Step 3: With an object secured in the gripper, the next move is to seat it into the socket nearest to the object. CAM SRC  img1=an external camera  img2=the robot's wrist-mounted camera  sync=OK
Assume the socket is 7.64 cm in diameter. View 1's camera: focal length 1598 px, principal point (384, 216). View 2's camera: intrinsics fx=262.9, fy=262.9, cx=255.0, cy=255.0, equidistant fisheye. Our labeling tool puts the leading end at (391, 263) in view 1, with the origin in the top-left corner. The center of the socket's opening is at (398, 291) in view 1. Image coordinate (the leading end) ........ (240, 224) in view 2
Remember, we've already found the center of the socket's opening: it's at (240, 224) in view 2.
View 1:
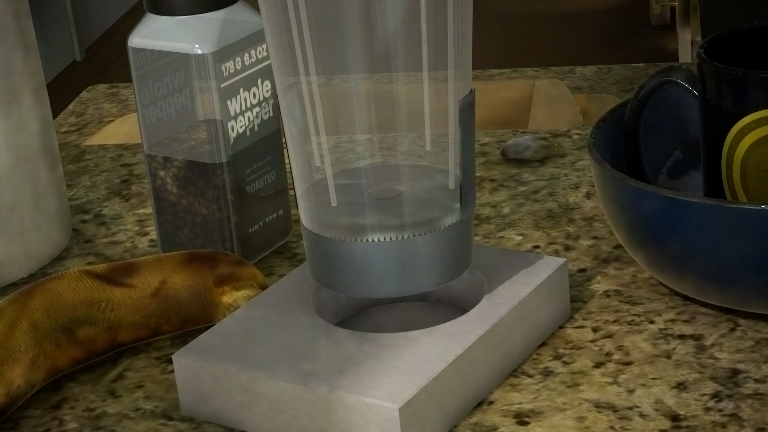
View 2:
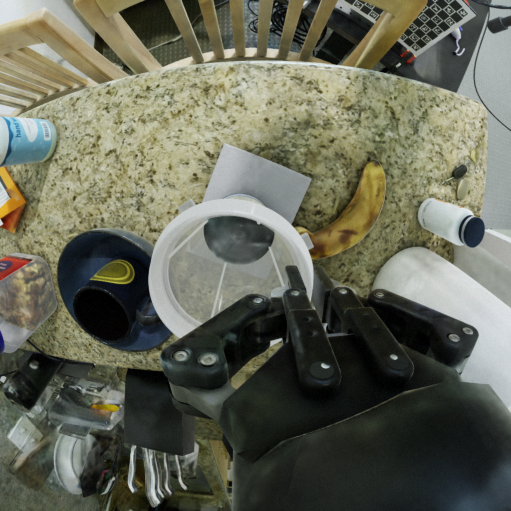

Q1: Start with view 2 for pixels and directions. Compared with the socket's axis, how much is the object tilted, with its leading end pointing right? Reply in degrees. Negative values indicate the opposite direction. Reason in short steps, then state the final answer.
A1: Leading end at (240, 224)
50 mm back along its center line: (238, 237)
If it were straight, that would be at (238, 236)
The difference has a component of 0.3 px left
At about 1.04 px/mm, that's 0.3 / 1.04 = 0.3 mm
Its back end leans asin(0.3 / 50) = 0° that way
So: 0
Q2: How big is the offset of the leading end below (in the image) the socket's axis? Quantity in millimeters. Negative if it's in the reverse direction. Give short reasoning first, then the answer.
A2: Leading end at (240, 224), socket at (240, 224)
Gap along the axis ≈ 15.8 mm
Pushed straight in, it lands at (240, 221)
Its miss has a component of 3.8 px up in the image
Scale that way ≈ 0.81 px/mm
Offset = 3.8 / 0.81 = 4.7 mm
So: -4.7
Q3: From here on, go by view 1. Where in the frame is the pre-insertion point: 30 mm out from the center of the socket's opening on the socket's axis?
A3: (392, 228)
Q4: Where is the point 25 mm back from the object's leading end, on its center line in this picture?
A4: (386, 209)
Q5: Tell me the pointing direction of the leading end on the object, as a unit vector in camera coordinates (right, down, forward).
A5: [0.09, 0.92, 0.38]
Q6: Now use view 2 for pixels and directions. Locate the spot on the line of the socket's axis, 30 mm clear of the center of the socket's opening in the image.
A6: (239, 231)
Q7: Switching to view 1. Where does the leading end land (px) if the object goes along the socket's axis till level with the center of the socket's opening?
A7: (395, 296)
